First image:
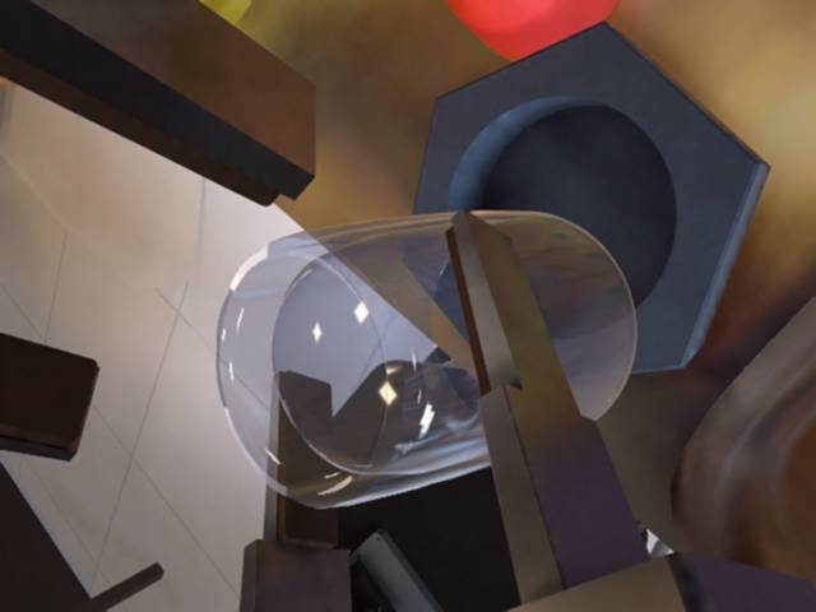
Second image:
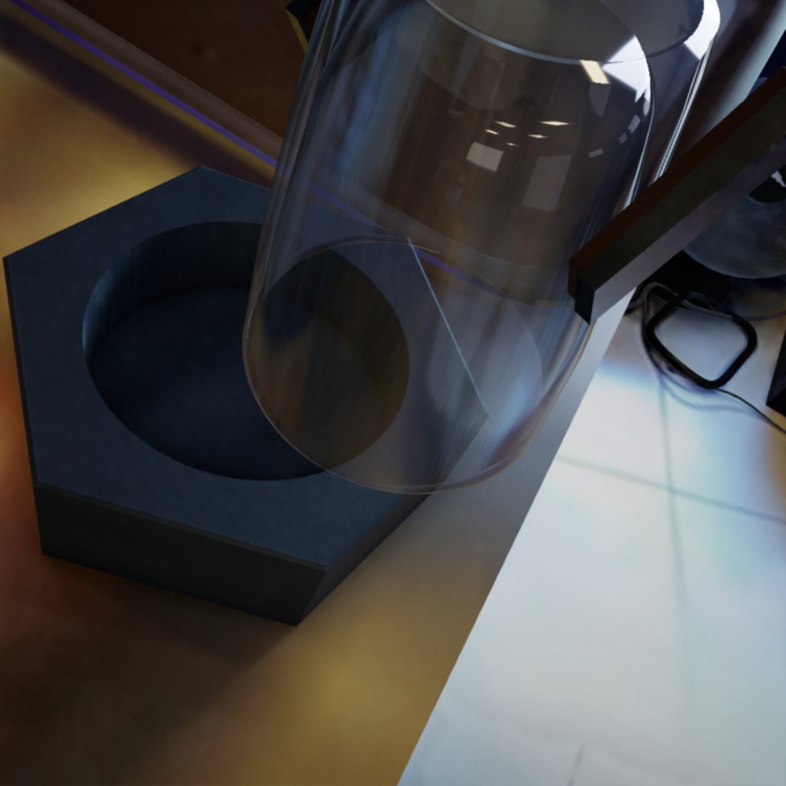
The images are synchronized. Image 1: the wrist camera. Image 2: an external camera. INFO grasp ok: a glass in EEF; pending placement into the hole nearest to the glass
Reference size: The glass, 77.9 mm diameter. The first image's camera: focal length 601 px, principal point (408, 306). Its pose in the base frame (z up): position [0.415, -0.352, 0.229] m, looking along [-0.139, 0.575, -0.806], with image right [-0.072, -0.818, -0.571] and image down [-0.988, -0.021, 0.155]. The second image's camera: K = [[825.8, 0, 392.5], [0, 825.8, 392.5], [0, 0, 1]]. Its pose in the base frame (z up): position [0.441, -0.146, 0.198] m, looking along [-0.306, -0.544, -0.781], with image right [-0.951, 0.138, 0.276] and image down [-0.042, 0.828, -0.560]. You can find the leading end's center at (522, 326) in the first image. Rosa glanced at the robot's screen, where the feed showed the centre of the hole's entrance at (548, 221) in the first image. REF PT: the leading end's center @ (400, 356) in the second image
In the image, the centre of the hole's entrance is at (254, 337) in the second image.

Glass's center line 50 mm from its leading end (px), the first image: (440, 343)
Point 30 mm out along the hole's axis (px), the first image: (509, 226)
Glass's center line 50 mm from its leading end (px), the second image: (450, 213)
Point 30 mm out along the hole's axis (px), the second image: (274, 254)
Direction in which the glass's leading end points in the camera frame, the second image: [-0.20, 0.53, 0.82]
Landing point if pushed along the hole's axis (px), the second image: (392, 371)
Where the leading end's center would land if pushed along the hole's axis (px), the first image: (530, 322)
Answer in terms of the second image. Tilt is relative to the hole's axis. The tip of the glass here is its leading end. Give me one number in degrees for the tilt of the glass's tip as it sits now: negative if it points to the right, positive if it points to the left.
-4.0°
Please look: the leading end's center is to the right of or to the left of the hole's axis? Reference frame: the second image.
Right
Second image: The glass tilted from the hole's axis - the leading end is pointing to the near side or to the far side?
Far side
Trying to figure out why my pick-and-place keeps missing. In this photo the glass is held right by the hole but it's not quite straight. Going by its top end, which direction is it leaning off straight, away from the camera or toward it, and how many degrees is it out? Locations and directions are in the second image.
Toward the camera, 3.6°
